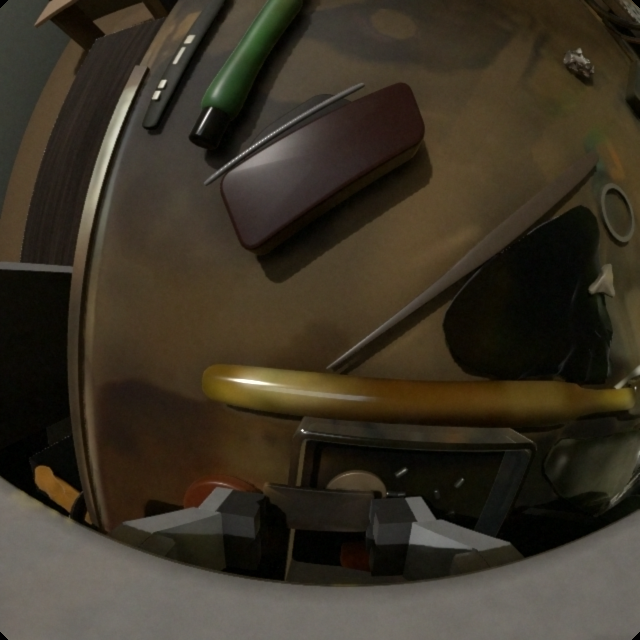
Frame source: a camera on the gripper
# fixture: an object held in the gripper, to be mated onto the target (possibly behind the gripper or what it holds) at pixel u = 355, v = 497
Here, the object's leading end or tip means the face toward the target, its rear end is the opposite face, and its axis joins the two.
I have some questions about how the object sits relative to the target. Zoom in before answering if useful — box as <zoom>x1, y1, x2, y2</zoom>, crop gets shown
<zoom>220, 400, 440, 620</zoom>
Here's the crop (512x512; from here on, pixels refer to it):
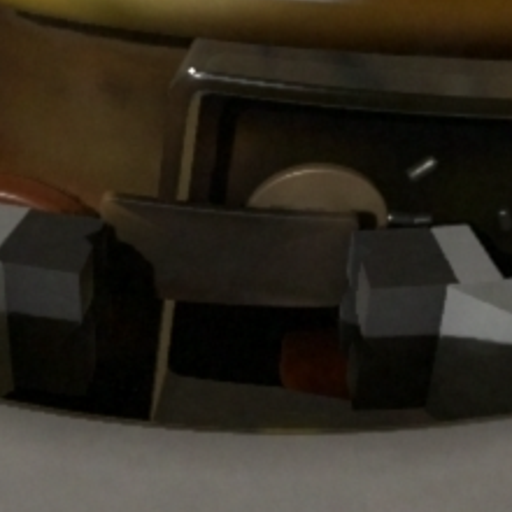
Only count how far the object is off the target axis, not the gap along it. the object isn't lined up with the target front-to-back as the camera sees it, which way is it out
forward, toward the camera
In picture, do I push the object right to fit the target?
Yes
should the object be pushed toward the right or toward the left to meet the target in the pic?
toward the right
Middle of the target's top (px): (316, 227)
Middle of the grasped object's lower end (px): (228, 249)
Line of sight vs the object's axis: 39 degrees
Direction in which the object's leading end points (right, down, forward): [0.03, -0.07, 1.00]
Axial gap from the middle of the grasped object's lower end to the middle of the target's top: 10 mm
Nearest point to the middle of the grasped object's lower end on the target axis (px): (319, 271)
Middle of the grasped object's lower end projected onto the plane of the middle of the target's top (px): (233, 206)
